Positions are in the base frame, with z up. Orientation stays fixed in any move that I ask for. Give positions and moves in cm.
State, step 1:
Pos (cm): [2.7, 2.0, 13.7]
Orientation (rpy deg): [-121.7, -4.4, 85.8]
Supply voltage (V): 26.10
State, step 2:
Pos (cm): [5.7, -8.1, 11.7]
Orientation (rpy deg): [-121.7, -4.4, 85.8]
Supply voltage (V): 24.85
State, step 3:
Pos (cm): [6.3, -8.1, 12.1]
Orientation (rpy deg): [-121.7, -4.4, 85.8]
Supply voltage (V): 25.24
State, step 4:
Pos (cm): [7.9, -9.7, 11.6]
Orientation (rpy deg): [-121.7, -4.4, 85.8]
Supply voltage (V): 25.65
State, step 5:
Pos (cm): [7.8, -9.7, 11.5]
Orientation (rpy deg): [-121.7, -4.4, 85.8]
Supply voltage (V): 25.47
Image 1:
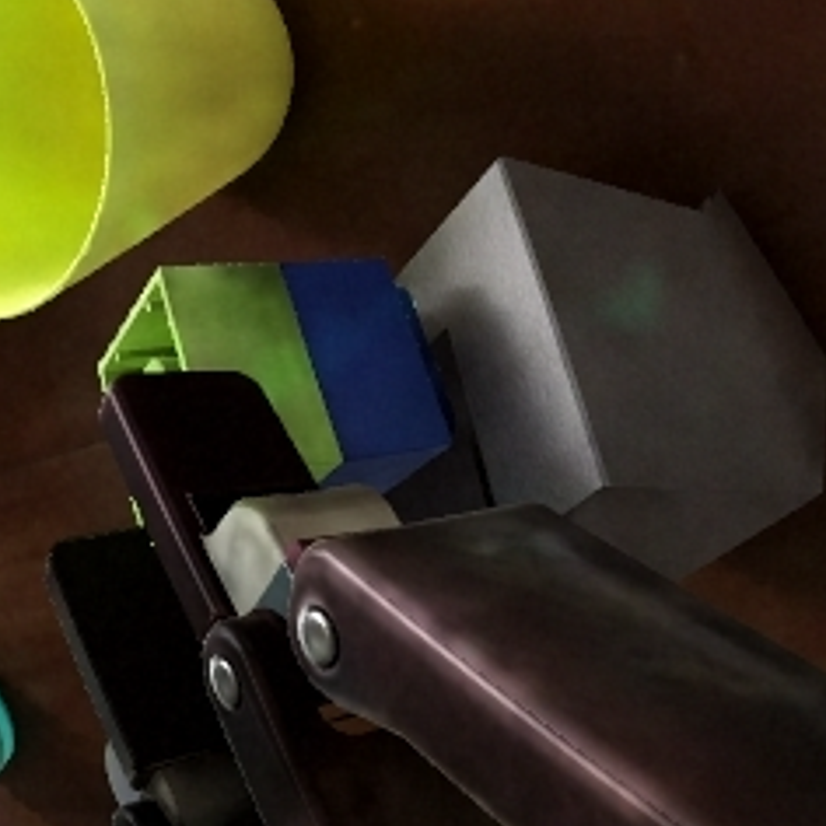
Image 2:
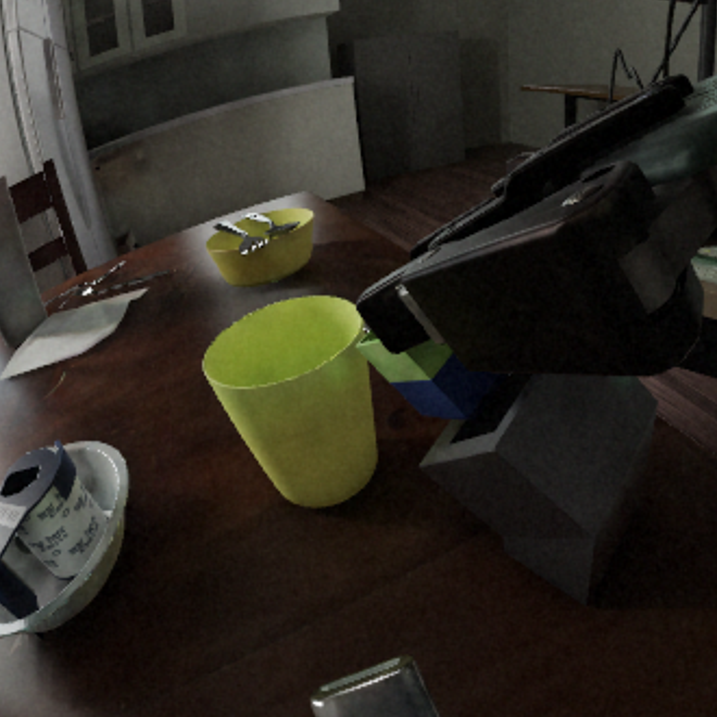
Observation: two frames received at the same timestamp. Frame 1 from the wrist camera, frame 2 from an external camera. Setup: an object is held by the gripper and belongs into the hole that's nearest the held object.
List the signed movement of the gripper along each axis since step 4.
[-0.1, 0.0, -0.1]
